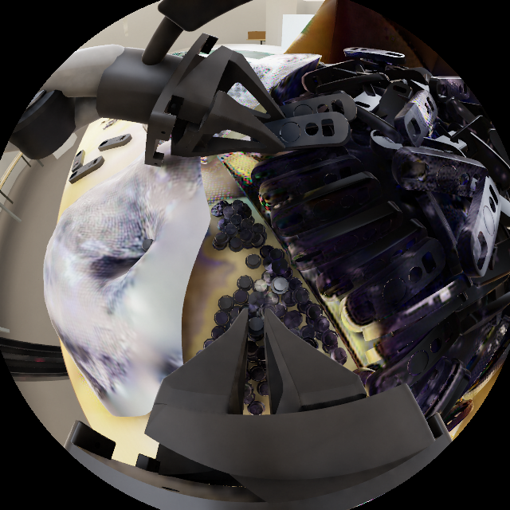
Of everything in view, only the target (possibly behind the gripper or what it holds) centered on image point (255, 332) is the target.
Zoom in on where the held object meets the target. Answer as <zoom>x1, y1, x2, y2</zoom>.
<zoom>220, 280, 320, 380</zoom>
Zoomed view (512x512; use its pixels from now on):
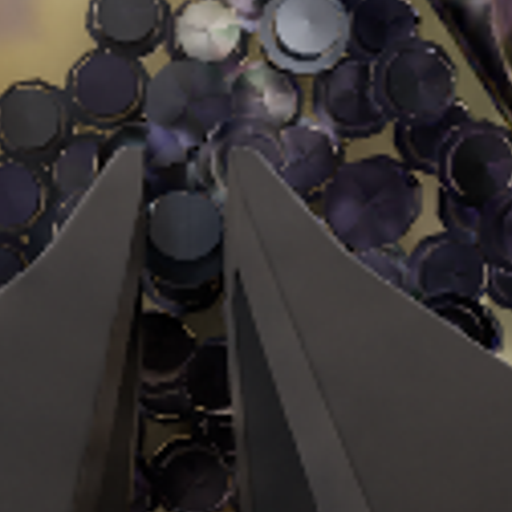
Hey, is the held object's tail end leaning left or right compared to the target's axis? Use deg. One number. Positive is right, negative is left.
3
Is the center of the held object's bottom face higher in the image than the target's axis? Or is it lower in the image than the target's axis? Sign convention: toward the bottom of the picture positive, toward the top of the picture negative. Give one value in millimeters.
-4.2
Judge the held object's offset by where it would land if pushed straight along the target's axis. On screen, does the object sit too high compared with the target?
Yes
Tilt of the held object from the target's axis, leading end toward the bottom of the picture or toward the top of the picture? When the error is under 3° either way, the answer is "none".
Down
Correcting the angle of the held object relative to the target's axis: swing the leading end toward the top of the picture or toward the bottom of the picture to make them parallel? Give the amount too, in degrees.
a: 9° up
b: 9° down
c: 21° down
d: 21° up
d
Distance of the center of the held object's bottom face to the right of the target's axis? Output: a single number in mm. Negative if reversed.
0.1
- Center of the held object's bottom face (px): [183, 240]
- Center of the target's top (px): [183, 271]
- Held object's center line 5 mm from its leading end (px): [185, 225]
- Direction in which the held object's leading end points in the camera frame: [-0.03, 0.70, 0.72]
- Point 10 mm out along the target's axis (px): [182, 272]
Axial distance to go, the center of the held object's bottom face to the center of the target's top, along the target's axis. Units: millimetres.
Hard to tell from nearly end-on: probably 2 to 17 mm. A look from the side would help.
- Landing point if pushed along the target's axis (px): [184, 241]
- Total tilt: 21°
